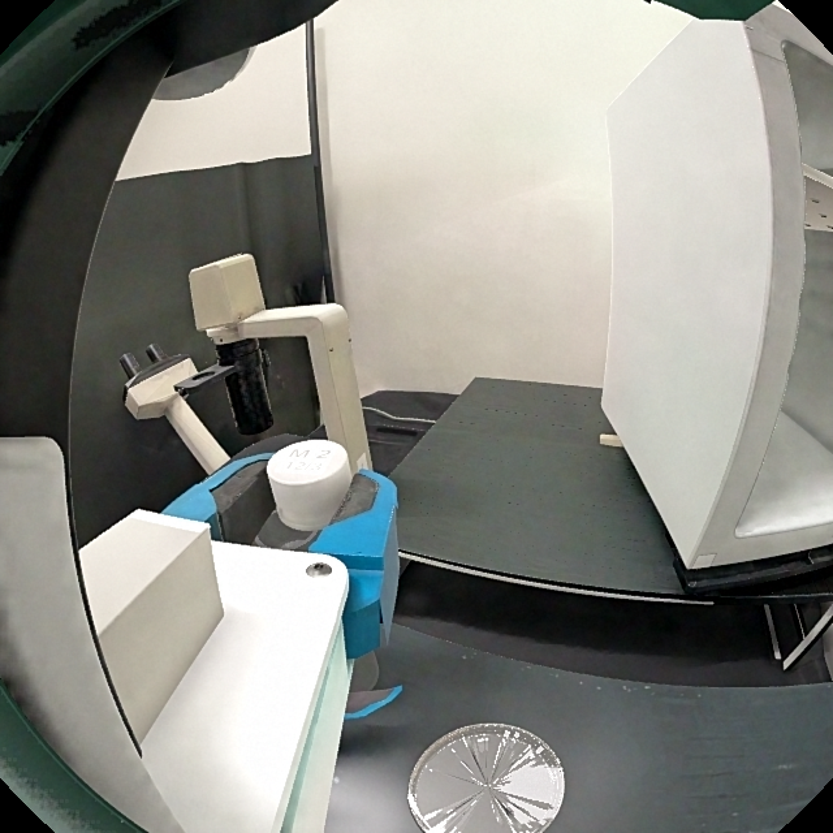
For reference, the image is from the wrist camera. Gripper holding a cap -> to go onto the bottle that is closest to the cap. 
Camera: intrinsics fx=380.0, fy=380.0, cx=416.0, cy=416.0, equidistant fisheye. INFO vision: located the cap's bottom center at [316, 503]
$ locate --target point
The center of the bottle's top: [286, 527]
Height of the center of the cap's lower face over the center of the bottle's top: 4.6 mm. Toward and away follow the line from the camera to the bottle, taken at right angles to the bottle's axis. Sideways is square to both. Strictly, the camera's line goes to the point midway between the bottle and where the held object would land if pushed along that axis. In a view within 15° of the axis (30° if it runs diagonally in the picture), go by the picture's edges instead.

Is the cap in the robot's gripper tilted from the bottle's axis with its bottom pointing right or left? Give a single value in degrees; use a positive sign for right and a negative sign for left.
-1

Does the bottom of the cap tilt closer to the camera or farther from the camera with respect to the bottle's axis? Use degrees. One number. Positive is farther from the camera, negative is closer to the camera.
1

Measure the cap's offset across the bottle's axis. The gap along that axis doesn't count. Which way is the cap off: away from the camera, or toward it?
away

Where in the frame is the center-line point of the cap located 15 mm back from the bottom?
[311, 479]

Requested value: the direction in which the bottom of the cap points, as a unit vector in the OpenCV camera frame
[0.05, 0.90, 0.43]

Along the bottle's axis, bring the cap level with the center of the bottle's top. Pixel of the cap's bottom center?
[318, 510]
